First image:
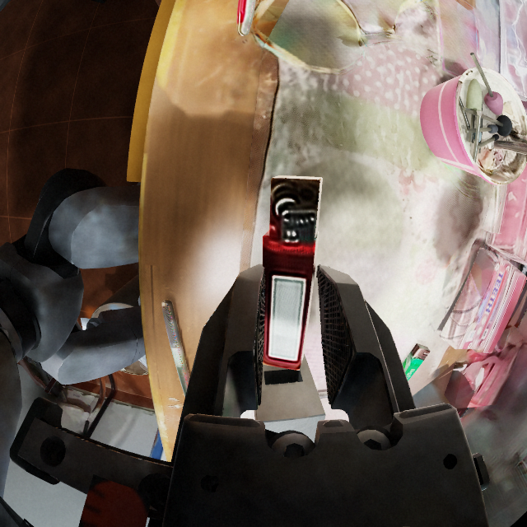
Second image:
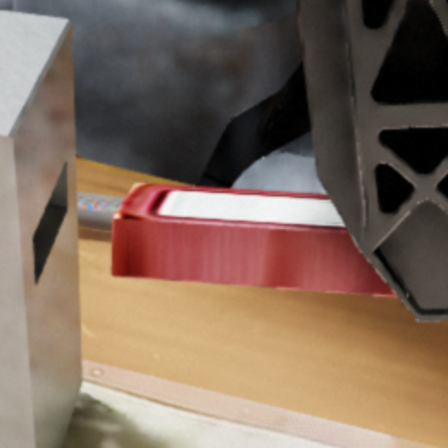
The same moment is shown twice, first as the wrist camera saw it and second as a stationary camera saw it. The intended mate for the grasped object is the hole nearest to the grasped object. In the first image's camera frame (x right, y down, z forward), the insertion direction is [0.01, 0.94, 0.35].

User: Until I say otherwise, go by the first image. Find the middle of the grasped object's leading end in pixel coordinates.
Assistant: x=282, y=362
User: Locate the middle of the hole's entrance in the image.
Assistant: x=283, y=376
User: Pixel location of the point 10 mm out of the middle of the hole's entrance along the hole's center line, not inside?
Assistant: x=283, y=362
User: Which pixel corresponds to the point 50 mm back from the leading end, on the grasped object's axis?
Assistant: x=288, y=273
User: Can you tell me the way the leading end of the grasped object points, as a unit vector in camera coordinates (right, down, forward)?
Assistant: [0.00, 0.90, 0.44]
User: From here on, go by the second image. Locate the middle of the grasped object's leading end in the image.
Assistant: x=118, y=227
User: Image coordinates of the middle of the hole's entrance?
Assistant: x=51, y=222
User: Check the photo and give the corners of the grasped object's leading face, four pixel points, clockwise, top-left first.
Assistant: x=132, y=182, x=132, y=238, x=103, y=276, x=102, y=215
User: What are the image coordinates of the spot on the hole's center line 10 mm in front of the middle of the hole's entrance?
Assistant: x=112, y=231
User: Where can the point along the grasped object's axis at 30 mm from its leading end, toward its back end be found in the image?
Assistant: x=306, y=239
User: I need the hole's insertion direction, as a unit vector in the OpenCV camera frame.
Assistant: [-0.99, -0.14, 0.08]
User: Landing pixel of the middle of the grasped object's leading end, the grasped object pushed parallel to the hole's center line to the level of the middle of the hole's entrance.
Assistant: x=52, y=217
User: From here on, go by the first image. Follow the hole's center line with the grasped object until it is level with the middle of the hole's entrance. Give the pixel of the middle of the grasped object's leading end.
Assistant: x=282, y=377
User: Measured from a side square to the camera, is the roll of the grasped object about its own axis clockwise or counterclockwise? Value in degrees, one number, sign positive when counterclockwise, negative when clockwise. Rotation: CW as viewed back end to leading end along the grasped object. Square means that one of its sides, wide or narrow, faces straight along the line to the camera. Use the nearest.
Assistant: -11
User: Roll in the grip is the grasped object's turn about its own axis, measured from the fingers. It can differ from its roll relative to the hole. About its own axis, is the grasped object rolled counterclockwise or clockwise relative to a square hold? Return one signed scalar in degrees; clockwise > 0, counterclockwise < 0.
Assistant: 15
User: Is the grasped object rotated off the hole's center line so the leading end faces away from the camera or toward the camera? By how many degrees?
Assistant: Away, 6°
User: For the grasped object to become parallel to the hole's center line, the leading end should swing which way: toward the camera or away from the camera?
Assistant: Toward
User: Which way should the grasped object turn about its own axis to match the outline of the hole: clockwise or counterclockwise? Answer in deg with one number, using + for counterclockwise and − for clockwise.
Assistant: 23
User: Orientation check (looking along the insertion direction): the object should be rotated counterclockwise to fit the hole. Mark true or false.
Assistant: True
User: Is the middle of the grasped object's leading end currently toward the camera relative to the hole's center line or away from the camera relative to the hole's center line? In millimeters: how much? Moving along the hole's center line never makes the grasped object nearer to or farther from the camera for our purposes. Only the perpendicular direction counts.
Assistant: Toward, 0.5 mm
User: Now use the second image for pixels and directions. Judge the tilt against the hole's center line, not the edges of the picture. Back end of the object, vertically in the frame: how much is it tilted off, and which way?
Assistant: 5°, up
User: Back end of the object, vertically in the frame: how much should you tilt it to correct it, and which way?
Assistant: 5°, down
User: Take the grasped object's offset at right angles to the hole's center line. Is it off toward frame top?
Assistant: Yes
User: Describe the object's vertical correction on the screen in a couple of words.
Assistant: Move it down
